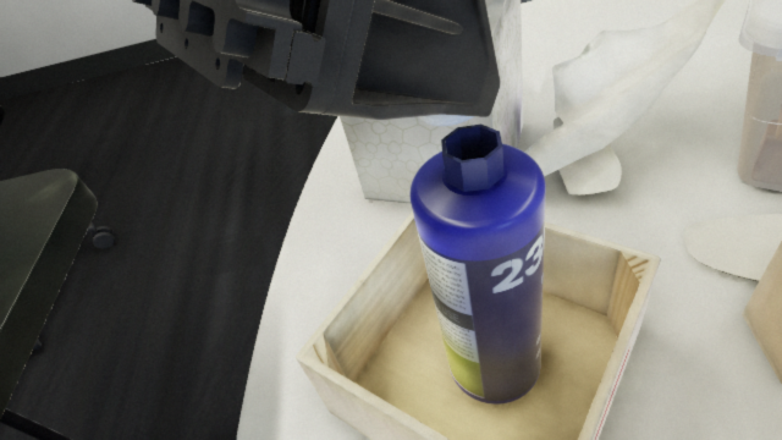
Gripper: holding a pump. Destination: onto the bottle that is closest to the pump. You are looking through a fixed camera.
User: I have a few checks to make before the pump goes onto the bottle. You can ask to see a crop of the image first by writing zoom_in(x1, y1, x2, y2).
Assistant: zoom_in(380, 50, 540, 210)
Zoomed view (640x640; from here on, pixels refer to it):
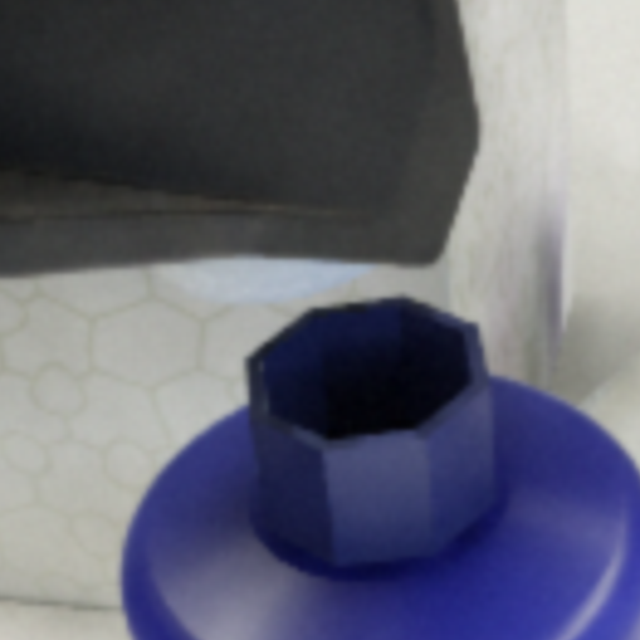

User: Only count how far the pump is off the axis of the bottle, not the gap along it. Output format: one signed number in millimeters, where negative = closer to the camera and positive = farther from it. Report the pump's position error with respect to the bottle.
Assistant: 13.7

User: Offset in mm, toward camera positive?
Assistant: -13.7 mm
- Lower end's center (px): (295, 200)

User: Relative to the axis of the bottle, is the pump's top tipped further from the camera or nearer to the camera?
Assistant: Nearer

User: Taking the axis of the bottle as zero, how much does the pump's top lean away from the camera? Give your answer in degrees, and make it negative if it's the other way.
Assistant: -4
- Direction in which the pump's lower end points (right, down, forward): [0.34, 0.62, 0.70]
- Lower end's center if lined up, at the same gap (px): (355, 281)
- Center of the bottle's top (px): (364, 370)
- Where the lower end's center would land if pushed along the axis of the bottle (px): (306, 287)

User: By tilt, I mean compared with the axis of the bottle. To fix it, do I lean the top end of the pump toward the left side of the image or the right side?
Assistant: Right side

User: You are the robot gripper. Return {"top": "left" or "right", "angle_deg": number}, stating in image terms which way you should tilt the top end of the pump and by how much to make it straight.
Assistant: {"top": "right", "angle_deg": 9}
